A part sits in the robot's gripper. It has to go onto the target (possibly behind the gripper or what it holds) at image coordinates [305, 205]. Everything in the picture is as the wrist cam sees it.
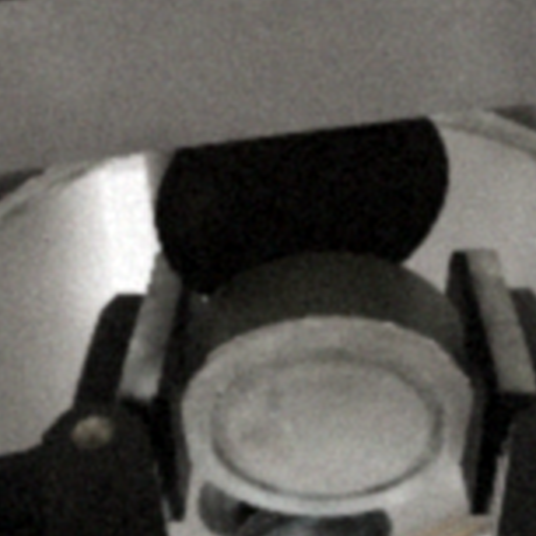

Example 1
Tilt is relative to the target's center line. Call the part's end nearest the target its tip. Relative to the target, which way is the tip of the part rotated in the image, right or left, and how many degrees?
Right, 12 degrees
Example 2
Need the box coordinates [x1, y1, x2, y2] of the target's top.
[152, 75, 450, 312]
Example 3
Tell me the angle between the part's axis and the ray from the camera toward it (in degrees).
47
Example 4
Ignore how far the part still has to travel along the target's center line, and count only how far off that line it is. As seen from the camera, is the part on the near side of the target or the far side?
far
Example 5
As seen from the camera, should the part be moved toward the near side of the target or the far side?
near
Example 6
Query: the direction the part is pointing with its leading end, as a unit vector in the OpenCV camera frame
[-0.02, -0.63, 0.78]
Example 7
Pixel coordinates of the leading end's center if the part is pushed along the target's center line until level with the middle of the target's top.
x=311, y=318
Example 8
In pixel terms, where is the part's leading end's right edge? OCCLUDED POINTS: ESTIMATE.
x=465, y=333
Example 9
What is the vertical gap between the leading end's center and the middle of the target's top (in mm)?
8
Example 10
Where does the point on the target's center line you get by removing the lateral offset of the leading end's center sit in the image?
x=321, y=248
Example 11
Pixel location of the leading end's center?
x=325, y=361
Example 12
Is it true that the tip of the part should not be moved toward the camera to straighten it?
No
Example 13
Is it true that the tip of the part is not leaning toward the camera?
Yes
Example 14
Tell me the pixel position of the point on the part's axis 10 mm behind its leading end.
x=327, y=414
